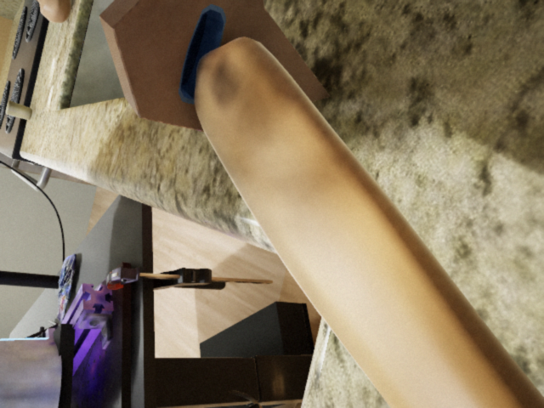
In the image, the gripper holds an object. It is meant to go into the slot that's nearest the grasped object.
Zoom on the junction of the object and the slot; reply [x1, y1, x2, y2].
[130, 0, 440, 310]
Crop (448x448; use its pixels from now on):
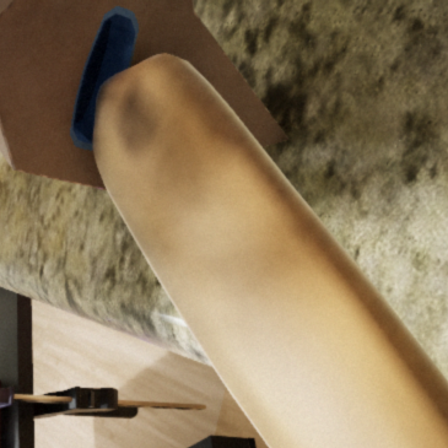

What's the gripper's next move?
Tilt the object's back end 7° right and 4° up in the image, pivoting on its leading end. Shift the object 2.0 mm left and 4.4 mm up in the image. Then guide it straight in.

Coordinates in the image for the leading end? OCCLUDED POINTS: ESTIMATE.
[113, 99]

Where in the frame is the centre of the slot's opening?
[103, 81]

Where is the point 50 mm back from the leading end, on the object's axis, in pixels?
[171, 182]

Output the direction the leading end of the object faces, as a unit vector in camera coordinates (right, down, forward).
[-0.33, -0.55, 0.77]

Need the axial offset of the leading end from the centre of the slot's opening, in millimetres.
1.3 mm

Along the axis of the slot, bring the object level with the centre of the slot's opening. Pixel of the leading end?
[112, 98]

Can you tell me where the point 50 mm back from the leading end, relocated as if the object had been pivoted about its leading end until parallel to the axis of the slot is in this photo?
[200, 159]
